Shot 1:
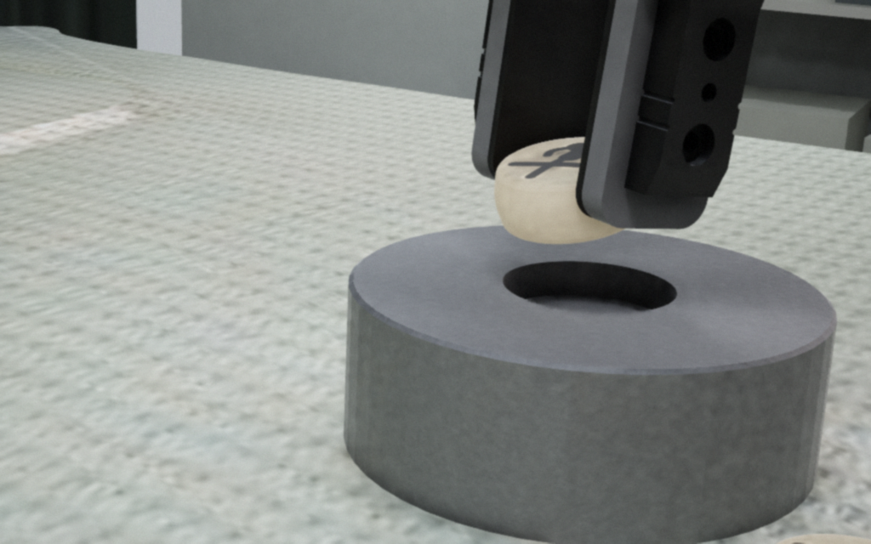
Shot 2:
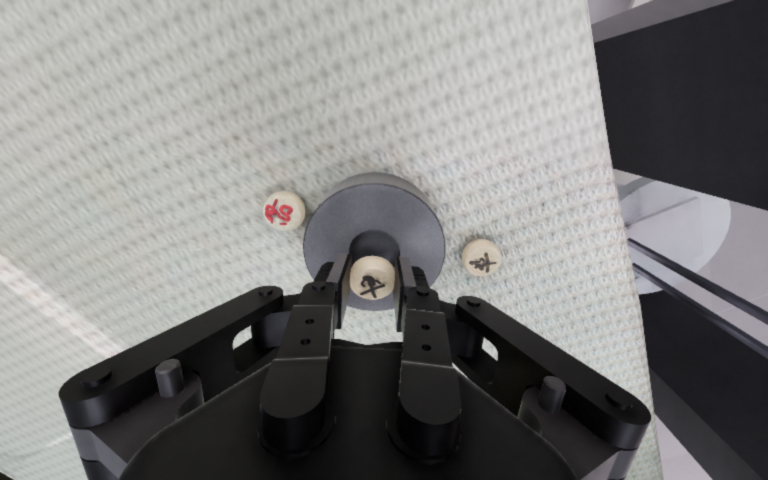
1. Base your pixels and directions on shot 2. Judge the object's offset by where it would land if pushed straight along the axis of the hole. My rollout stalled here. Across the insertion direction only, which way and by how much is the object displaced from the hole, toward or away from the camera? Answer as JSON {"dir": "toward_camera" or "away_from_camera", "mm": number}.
{"dir": "away_from_camera", "mm": 4.6}

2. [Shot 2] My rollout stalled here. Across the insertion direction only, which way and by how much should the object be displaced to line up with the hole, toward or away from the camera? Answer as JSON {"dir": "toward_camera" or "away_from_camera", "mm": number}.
{"dir": "toward_camera", "mm": 4.6}

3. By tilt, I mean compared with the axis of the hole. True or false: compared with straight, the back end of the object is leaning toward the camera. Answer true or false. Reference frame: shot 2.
false
